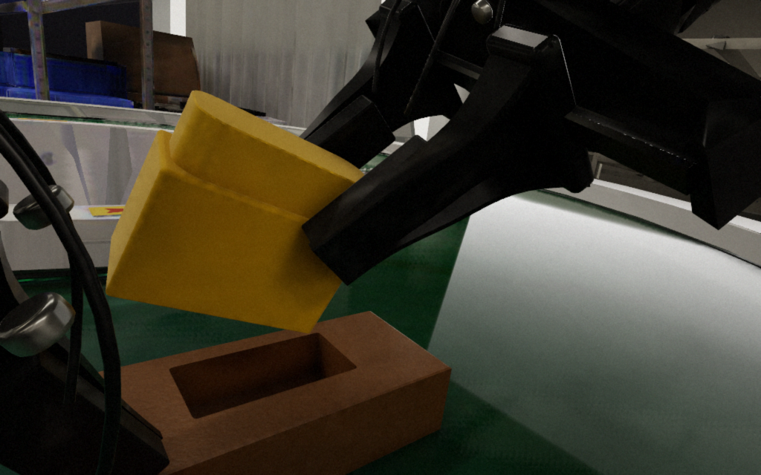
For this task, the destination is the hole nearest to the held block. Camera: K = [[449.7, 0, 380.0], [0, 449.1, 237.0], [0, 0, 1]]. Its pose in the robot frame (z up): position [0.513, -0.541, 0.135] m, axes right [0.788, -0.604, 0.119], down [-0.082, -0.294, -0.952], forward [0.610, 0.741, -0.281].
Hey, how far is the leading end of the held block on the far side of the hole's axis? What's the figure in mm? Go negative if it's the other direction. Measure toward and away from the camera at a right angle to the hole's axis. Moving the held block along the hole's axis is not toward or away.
-12.9

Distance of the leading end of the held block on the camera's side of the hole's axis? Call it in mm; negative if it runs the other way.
12.9

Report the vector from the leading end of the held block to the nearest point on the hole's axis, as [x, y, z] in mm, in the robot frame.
[22.1, 4.9, 0.0]

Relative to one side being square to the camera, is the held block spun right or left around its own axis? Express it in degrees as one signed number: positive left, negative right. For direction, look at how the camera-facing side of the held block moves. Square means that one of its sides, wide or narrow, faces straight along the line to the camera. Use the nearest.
-21.7

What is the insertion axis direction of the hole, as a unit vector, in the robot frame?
[0.00, 0.00, -1.00]

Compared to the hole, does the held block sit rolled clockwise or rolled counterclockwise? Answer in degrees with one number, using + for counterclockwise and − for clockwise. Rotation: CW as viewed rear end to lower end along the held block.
-8.9

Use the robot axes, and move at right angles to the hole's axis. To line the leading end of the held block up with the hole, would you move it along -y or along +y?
+y

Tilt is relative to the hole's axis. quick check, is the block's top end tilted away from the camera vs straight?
no

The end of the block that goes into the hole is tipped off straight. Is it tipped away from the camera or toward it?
away
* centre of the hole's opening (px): [267, 368]
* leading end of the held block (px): [215, 287]
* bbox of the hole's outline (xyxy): [168, 332, 358, 419]
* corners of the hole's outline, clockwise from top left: [168, 368], [318, 332], [358, 367], [193, 419]
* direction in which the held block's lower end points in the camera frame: [-0.51, 0.82, 0.27]
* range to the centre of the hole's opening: 18.8 cm
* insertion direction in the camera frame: [-0.12, 0.95, 0.28]

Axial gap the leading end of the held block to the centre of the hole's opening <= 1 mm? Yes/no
no
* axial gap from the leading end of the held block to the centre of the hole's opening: 39.8 mm
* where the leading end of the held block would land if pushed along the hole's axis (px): [213, 391]
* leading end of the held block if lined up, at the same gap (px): [272, 273]
